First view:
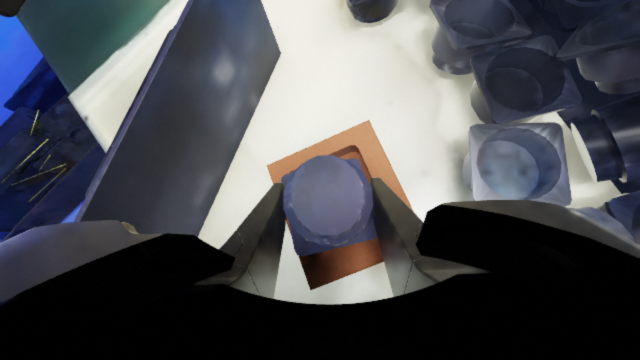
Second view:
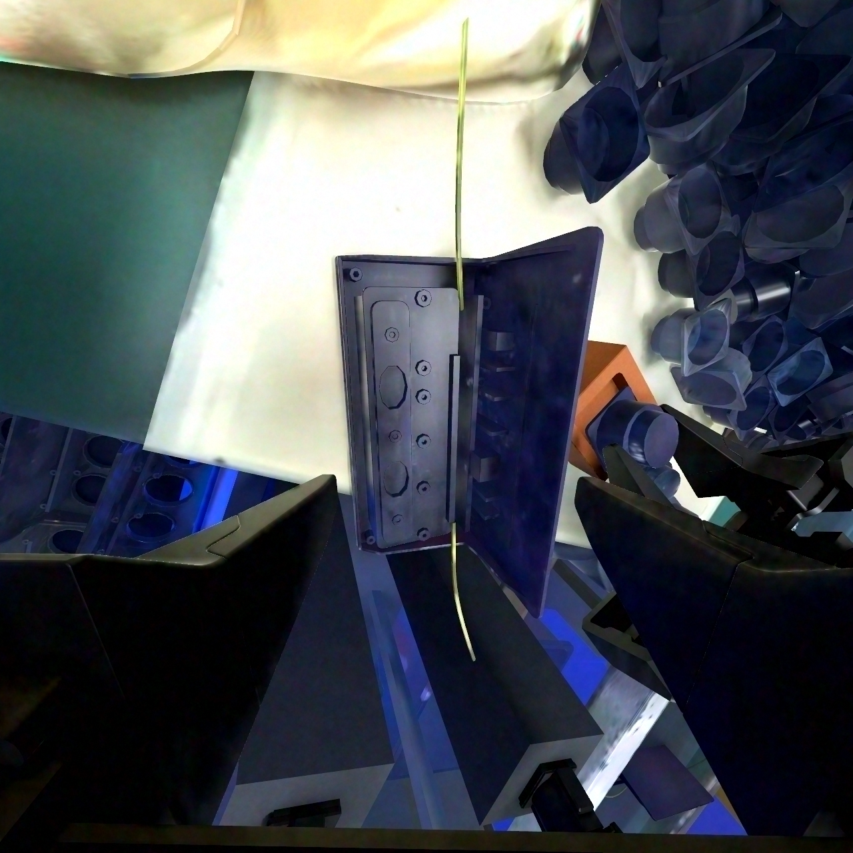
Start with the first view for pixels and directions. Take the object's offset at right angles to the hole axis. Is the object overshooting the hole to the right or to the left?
left

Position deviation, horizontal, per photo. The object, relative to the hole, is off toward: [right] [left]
Left

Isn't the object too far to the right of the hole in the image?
No

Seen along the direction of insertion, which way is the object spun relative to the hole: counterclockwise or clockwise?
It's spun clockwise.

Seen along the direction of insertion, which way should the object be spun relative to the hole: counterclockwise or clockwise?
It should be spun counterclockwise.

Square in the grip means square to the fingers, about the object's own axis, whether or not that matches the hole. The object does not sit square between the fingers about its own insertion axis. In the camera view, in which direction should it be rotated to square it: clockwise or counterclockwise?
Clockwise

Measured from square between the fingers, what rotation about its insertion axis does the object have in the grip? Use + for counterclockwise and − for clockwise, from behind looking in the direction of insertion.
10.6°

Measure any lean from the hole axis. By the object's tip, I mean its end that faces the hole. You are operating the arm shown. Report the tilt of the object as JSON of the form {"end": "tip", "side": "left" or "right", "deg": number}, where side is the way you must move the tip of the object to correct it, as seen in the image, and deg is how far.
{"end": "tip", "side": "right", "deg": 7.4}

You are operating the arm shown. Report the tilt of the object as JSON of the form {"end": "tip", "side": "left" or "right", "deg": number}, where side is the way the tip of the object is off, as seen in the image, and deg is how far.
{"end": "tip", "side": "left", "deg": 7.4}

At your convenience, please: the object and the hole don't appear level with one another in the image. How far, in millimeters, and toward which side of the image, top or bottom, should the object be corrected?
Toward the top, 7.1 mm

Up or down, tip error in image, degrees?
Down 3.4°
